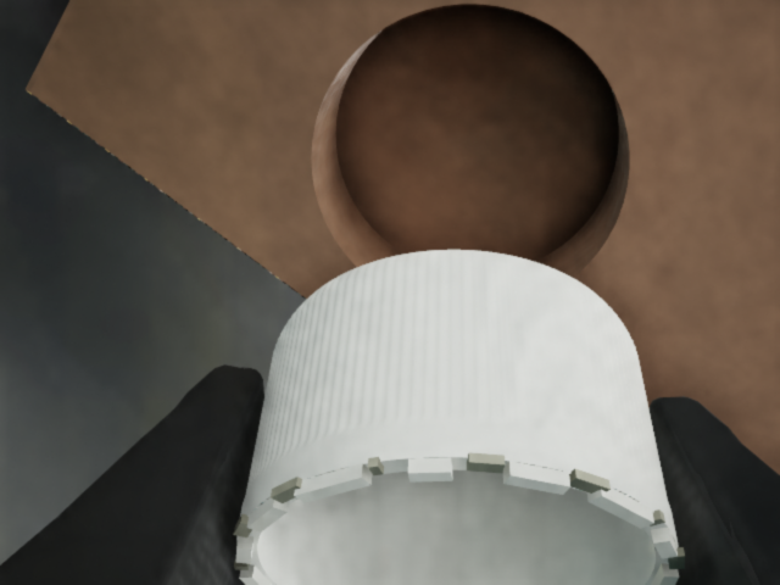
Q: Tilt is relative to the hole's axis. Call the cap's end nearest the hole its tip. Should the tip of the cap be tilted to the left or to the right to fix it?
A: The tip should be tilted to the right.
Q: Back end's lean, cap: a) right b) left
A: a
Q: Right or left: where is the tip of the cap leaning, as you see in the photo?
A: left
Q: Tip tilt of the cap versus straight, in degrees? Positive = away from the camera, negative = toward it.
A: -22°
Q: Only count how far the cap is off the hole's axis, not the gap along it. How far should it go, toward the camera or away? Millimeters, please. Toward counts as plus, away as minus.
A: +11 mm
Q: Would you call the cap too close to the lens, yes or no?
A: No
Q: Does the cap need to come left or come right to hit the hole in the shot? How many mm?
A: Left, 3 mm
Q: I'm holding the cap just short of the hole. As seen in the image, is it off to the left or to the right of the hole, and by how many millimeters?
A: To the right, 3 mm
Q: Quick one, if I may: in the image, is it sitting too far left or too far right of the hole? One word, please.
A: right
